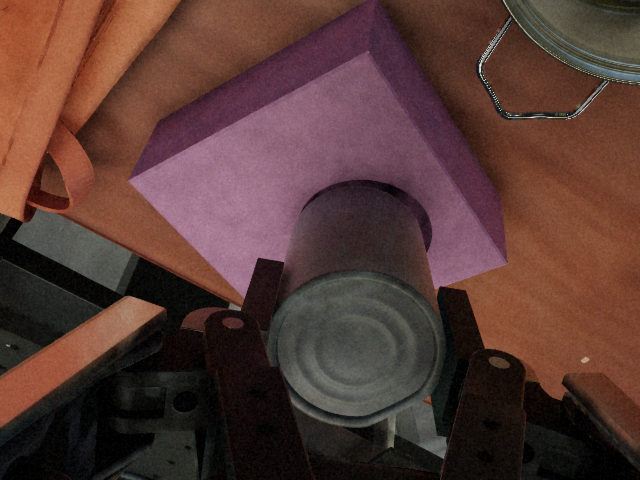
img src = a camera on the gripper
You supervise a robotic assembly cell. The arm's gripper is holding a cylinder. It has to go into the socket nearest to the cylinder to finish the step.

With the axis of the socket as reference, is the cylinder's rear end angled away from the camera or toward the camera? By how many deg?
20° toward
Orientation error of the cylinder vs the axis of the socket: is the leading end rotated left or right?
left
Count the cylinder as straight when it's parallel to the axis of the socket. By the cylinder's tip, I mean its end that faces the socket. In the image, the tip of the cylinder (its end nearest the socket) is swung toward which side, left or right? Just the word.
left
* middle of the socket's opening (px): [364, 233]
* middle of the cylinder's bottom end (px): [356, 249]
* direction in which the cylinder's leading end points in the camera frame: [0.05, -0.38, 0.92]
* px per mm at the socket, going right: 3.1
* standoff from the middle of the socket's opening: 7.9 mm
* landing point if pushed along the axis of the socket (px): [358, 232]
